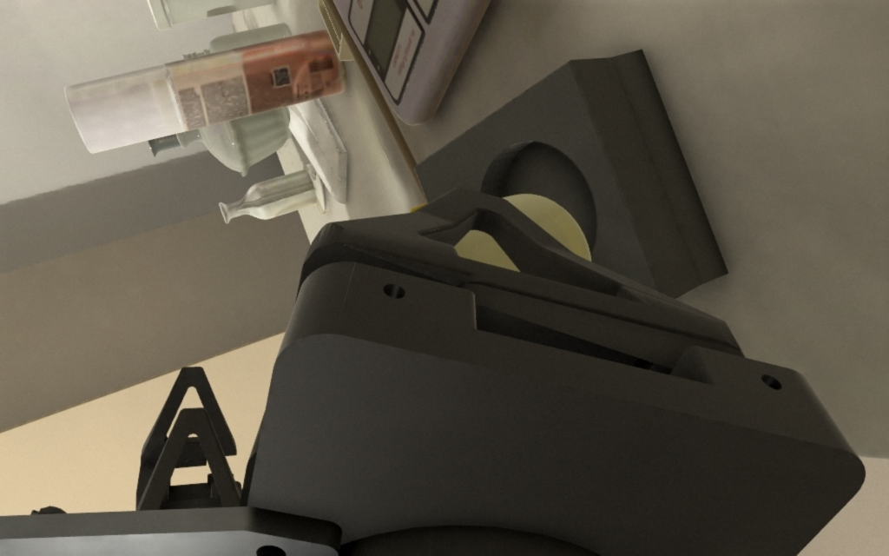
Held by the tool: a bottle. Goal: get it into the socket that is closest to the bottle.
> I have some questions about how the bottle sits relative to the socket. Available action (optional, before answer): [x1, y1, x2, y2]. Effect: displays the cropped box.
[330, 30, 750, 450]
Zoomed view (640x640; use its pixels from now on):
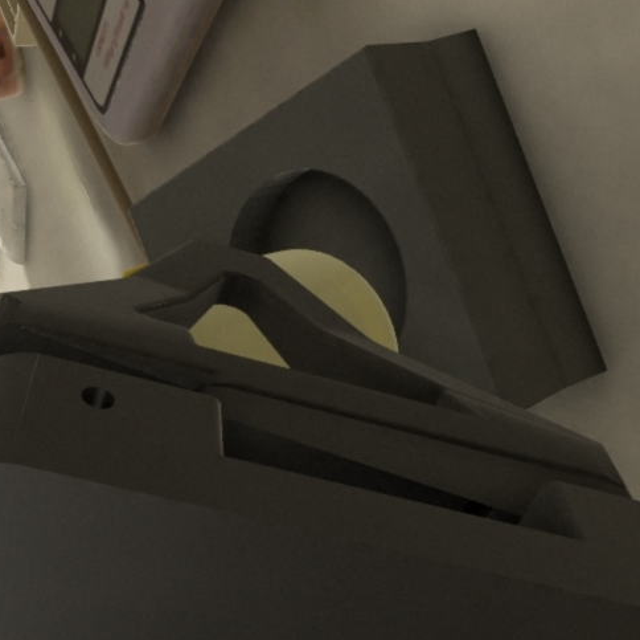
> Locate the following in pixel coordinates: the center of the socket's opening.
(310, 283)
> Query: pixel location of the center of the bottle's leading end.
(312, 351)
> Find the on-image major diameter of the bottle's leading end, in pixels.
204 px
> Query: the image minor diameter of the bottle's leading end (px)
164 px
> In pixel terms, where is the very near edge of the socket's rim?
(399, 250)
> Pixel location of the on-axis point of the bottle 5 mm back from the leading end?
(297, 356)
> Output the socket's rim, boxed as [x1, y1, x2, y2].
[227, 168, 406, 392]
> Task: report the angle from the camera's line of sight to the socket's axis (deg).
40.3°
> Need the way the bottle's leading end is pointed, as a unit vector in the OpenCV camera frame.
[0.67, -0.23, 0.70]
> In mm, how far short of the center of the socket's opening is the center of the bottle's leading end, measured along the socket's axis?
6 mm
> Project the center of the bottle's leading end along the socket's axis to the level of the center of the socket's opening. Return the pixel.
(331, 343)
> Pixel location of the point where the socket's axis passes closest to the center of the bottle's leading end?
(290, 289)
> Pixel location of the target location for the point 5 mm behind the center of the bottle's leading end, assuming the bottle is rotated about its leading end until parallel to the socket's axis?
(296, 357)
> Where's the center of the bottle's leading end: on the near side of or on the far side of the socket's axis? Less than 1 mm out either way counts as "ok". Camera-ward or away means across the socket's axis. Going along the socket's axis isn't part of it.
ok
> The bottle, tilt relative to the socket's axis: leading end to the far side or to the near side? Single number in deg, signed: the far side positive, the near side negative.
4.1
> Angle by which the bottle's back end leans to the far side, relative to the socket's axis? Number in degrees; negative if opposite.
-4.1
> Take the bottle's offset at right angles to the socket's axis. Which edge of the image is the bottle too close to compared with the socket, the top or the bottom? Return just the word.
bottom
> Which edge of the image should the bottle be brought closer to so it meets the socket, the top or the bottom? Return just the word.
top
